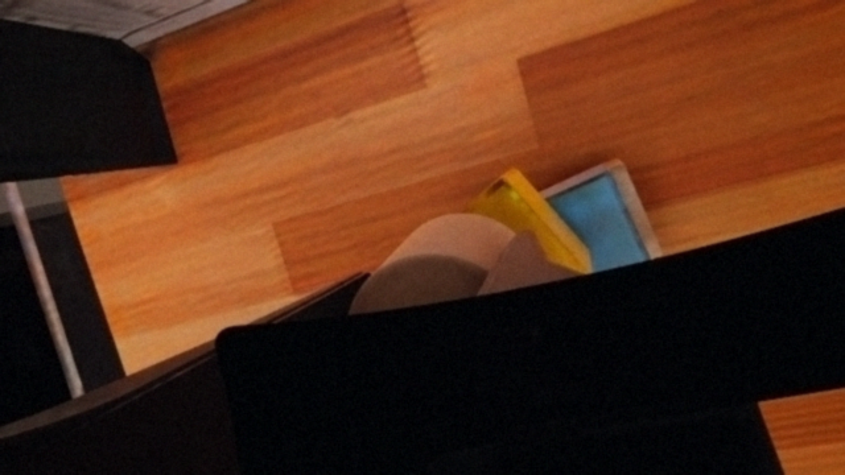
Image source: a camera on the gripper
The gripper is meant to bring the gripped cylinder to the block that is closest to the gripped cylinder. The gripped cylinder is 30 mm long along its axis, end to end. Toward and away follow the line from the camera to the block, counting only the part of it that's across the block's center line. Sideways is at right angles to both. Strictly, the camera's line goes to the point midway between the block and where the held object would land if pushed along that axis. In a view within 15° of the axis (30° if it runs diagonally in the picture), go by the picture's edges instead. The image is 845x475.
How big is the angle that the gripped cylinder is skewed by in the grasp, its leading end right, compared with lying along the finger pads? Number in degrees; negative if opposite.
0
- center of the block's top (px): (494, 272)
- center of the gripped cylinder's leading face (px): (465, 285)
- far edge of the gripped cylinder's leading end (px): (430, 342)
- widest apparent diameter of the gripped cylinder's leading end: 150 px
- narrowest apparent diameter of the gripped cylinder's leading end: 139 px
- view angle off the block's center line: 15°
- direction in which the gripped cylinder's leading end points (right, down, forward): [0.22, -0.24, 0.95]
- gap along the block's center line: 13.4 mm
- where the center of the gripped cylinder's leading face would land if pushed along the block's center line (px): (476, 269)
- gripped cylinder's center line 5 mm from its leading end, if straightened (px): (461, 291)
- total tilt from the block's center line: 4°
